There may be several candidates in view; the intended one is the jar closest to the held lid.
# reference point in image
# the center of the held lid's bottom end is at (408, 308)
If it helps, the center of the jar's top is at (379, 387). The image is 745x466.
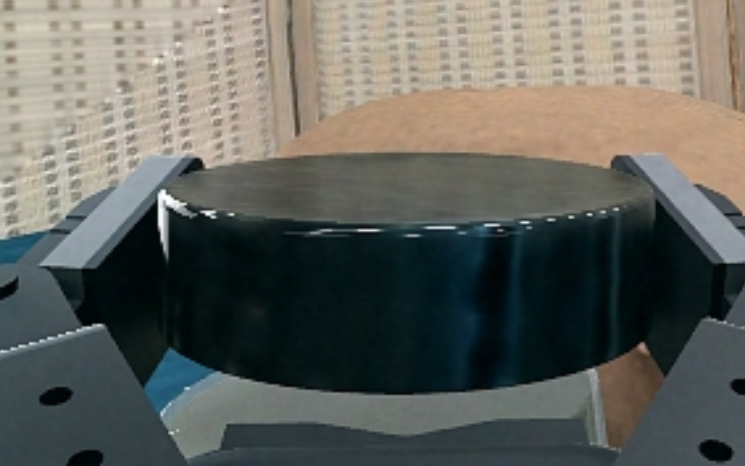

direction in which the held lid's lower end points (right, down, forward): [0.00, 1.00, 0.01]
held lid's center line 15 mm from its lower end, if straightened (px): (398, 197)
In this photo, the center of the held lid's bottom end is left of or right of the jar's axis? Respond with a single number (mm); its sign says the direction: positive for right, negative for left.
4.8
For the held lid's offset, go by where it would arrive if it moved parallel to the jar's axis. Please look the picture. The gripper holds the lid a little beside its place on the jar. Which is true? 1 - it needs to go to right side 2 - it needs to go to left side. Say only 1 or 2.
2
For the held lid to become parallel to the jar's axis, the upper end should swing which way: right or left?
left
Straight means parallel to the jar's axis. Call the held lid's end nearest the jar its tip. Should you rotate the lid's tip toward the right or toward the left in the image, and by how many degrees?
Toward the right, 5°
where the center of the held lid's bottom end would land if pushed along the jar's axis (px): (414, 376)
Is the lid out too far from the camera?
Yes
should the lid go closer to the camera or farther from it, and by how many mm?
closer to the camera, 2.6 mm
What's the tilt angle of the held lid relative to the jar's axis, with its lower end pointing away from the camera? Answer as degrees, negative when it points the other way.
1
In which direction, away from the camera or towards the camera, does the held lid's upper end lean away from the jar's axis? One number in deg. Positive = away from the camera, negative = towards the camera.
-1
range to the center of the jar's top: 13.9 cm
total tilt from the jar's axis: 5°
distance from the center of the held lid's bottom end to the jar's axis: 5.4 mm
